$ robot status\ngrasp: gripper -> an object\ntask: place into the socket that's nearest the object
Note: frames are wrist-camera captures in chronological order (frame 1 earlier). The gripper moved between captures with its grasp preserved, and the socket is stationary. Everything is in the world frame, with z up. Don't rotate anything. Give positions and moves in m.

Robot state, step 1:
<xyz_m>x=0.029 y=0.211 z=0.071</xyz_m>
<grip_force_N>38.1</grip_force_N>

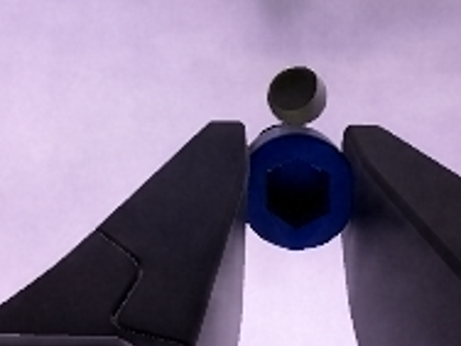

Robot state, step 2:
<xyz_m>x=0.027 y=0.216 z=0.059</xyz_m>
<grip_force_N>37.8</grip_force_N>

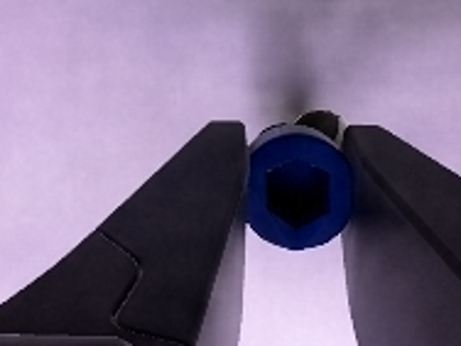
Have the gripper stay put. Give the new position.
x=0.027 y=0.216 z=0.059
